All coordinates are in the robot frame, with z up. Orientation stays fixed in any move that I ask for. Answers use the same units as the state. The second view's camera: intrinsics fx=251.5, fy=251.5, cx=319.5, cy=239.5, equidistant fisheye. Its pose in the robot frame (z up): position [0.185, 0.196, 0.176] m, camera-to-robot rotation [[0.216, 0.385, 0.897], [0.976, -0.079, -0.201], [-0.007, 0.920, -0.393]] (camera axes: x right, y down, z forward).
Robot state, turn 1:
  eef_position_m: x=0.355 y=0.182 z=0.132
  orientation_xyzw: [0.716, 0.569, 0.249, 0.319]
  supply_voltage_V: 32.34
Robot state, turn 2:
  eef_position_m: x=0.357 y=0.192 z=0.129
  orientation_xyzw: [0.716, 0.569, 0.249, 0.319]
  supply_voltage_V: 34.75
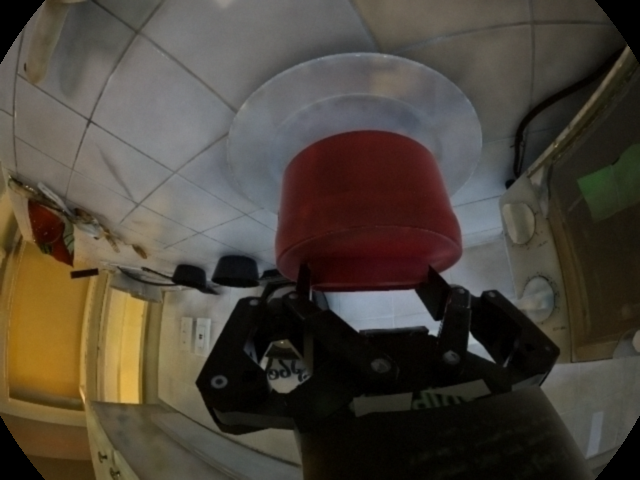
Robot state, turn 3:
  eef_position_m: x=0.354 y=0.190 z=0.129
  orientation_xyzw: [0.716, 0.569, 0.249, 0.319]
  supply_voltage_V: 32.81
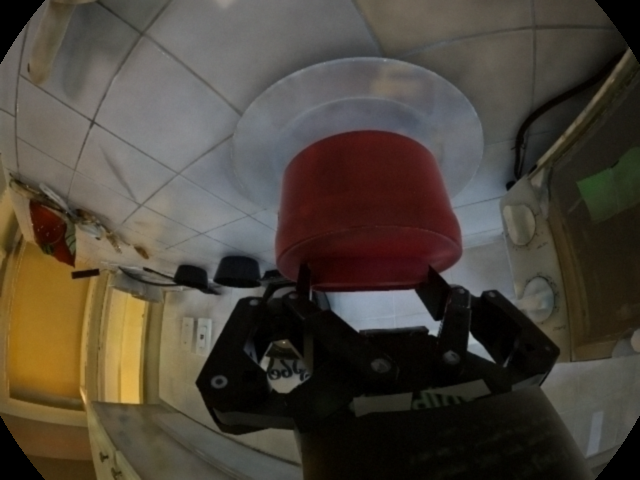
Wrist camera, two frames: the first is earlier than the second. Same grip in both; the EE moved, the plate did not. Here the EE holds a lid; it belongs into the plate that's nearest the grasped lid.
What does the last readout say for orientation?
[0.716, 0.569, 0.249, 0.319]
